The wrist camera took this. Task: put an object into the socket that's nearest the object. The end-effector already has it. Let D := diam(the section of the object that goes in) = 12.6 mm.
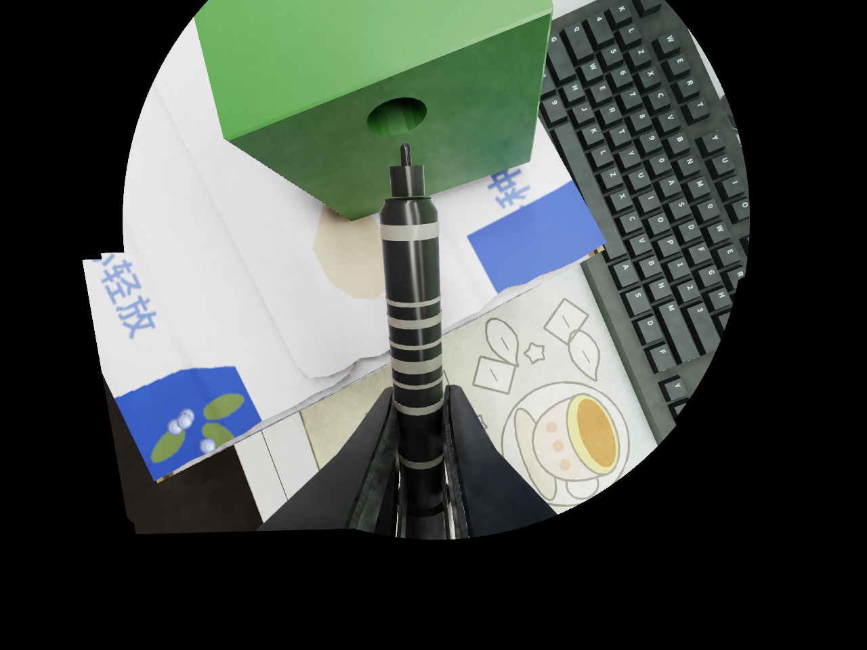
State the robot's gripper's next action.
Swing the object's rear end 13° right and 24° towards the camera, pivoting on its leading end. Shift the object 0.007 m away from the camera. Then push it straight in.
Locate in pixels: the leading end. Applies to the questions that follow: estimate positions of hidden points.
(405,143)
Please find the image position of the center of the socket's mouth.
(396,117)
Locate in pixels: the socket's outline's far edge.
(401,133)
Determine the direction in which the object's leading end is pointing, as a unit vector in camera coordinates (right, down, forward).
[-0.03, -0.93, -0.36]
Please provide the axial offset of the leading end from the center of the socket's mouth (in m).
0.009
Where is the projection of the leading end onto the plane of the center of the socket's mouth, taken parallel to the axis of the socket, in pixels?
(393,98)
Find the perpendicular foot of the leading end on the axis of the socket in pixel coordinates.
(407,158)
